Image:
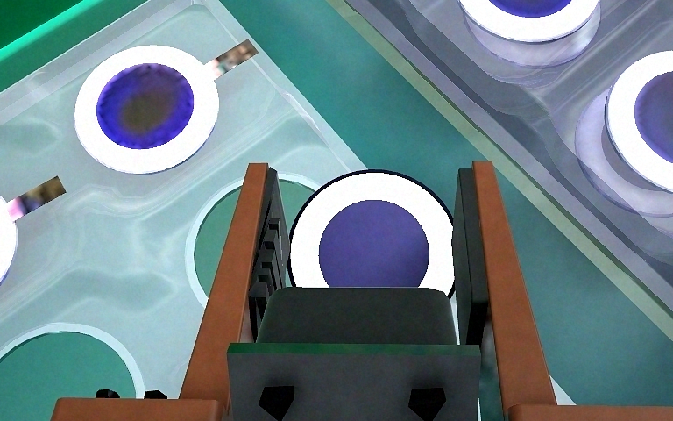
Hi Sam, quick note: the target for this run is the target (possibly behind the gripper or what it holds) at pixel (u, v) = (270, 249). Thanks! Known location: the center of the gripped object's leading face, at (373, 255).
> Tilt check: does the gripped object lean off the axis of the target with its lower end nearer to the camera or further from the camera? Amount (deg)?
Further, 7.9°

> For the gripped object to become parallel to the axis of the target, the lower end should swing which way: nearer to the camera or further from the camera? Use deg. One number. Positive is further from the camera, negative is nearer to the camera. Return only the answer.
-7.9

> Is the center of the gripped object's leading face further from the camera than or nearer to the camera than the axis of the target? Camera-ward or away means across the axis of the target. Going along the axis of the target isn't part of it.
Nearer

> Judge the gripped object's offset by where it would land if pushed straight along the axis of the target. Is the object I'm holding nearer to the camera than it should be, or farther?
It's nearer than it should be.

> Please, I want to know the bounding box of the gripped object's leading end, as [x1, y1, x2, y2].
[287, 171, 461, 342]

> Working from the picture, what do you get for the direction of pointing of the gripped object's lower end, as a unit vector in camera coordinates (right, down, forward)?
[0.07, 0.21, 0.97]

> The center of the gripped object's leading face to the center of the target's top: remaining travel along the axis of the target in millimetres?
14.8 mm

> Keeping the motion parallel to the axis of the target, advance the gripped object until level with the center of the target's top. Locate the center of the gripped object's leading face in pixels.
(372, 271)
